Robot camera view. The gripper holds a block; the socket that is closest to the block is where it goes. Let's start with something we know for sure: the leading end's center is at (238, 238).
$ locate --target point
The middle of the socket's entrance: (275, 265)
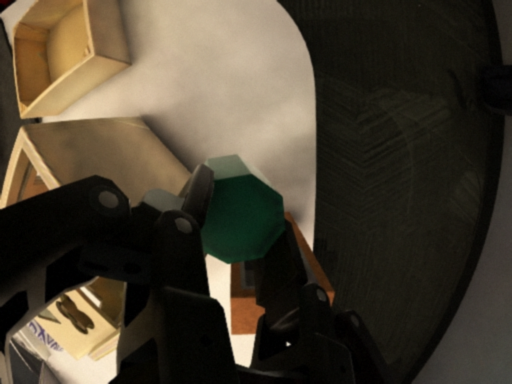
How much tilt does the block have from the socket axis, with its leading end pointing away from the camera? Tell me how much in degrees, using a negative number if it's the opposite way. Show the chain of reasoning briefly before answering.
Leading end at (238, 238)
30 mm back along its center line: (230, 180)
If it were straight, that would be at (239, 179)
The difference has a component of 1.5 px towards the camera
At about 0.59 px/mm, that's 1.5 / 0.59 = 2.5 mm
Its back end leans asin(2.5 / 30) = 5° that way, so its leading end points away from the camera
=> 5
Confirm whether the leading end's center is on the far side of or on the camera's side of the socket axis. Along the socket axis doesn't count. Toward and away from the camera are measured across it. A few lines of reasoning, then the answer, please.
Leading end at (238, 238), socket at (275, 265)
Gap along the axis ≈ 29.0 mm
Pushed straight in, it lands at (238, 284)
Its miss has a component of 21.1 px towards the camera
Scale that way ≈ 0.98 px/mm
Offset = 21.1 / 0.98 = 21.5 mm
=> Camera's side
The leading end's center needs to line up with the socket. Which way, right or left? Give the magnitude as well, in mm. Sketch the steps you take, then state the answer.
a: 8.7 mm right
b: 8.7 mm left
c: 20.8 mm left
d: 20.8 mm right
Leading end at (238, 238), socket at (275, 265)
Gap along the axis ≈ 29.0 mm
Pushed straight in, it lands at (238, 284)
Its miss has a component of 35.6 px left
Scale that way ≈ 1.71 px/mm
Offset = 35.6 / 1.71 = 20.8 mm
=> d
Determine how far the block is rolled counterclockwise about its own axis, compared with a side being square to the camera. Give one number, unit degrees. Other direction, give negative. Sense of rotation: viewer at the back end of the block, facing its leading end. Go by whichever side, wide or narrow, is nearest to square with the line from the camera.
4
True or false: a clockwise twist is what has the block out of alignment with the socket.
False
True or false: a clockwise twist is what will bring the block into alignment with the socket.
True
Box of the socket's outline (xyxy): [243, 248, 314, 286]
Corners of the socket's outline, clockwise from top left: (243, 249), (297, 248), (314, 283), (245, 286)
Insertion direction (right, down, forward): [-0.04, 0.96, 0.28]
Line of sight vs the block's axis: 59 degrees
